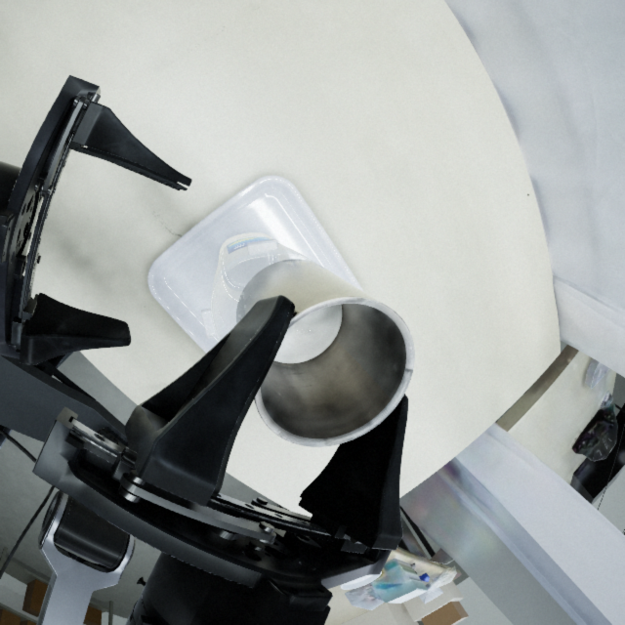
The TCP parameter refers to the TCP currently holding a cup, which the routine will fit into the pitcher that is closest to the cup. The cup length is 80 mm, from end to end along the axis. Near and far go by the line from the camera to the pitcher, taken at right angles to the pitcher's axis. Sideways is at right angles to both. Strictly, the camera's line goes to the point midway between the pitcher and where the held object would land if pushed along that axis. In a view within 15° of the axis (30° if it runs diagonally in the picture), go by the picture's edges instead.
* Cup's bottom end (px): (292, 314)
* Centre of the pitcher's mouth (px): (275, 314)
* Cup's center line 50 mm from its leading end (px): (317, 349)
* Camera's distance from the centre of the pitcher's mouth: 19.7 cm
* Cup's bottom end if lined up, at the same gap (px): (275, 315)
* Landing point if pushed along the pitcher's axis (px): (292, 314)
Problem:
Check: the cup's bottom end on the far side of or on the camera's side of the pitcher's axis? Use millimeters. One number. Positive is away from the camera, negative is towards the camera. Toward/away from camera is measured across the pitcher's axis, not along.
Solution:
5
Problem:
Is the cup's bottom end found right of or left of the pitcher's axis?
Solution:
Right
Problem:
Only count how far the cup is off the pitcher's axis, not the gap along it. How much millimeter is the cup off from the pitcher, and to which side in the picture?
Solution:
9 mm to the right
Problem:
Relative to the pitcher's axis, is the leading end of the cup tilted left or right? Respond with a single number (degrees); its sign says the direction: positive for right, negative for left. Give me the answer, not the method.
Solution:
-1
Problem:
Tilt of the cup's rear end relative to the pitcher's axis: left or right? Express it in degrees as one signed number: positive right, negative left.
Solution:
1
